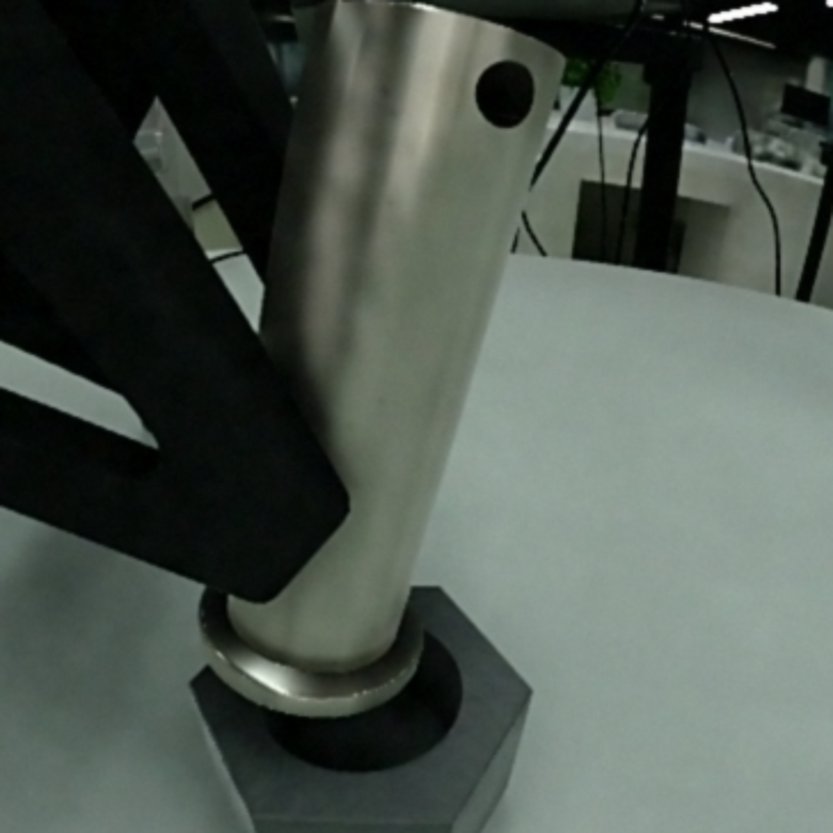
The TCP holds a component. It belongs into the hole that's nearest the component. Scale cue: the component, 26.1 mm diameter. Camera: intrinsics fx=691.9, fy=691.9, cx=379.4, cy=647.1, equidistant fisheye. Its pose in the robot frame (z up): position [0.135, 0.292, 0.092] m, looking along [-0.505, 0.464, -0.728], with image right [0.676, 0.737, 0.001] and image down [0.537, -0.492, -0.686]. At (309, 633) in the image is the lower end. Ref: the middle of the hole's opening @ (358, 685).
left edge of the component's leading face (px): (197, 624)
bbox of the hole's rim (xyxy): [255, 612, 462, 772]
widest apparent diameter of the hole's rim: 208 px
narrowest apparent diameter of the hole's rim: 159 px
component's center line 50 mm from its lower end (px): (404, 183)
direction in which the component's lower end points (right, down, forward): [-0.20, 0.71, 0.67]
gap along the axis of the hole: 10 mm
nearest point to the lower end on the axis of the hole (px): (356, 628)
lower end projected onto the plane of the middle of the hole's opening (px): (315, 690)

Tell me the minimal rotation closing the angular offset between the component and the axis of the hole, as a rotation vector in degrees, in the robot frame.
[11, -5, 0]

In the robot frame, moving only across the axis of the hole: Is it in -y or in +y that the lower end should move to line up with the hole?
+y

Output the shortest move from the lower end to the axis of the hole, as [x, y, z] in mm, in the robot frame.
[3.0, 4.7, 0.0]

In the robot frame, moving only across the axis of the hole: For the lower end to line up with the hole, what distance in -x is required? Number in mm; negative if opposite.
-3

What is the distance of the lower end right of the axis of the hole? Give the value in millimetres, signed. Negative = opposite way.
-6

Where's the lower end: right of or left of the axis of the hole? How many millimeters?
left, 6 mm

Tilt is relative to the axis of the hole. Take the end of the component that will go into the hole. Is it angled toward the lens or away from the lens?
Toward the lens
